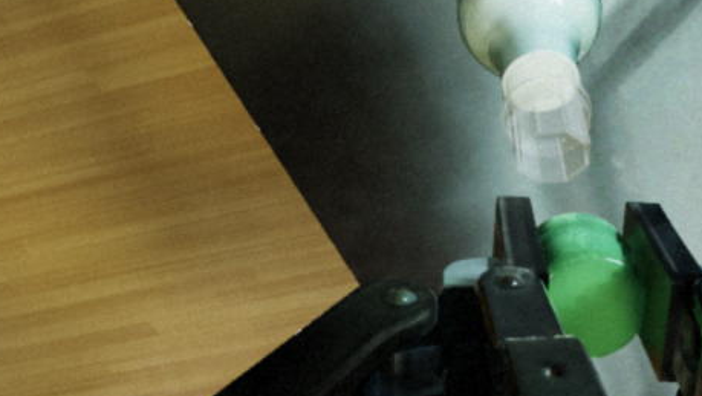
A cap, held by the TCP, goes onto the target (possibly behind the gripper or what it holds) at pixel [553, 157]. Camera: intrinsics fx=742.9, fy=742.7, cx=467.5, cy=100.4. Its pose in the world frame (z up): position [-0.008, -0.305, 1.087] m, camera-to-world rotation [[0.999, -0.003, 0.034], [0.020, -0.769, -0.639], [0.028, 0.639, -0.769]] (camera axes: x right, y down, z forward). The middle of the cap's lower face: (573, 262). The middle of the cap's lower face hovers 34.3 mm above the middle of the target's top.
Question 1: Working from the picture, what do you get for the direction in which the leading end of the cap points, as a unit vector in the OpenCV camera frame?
[-0.04, -0.27, 0.96]

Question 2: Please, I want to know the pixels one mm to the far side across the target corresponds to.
2.7

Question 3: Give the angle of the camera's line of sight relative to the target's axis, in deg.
45

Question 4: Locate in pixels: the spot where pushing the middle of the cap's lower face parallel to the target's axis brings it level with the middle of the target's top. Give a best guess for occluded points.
(555, 157)

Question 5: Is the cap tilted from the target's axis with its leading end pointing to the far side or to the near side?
far side

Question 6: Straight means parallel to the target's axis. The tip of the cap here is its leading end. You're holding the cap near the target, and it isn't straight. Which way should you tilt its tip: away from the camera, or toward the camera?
toward

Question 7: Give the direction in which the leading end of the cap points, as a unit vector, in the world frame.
[0.00, -0.41, -0.91]

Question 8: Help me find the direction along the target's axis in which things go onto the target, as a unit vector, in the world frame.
[0.00, 0.00, -1.00]

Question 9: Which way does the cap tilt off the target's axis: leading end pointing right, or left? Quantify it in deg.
5° left

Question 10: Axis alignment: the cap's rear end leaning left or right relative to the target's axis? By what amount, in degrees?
5° right

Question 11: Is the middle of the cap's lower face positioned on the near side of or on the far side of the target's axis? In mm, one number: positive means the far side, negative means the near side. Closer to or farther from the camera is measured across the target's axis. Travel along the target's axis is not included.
0

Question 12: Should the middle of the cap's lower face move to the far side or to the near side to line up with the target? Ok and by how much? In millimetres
0 mm
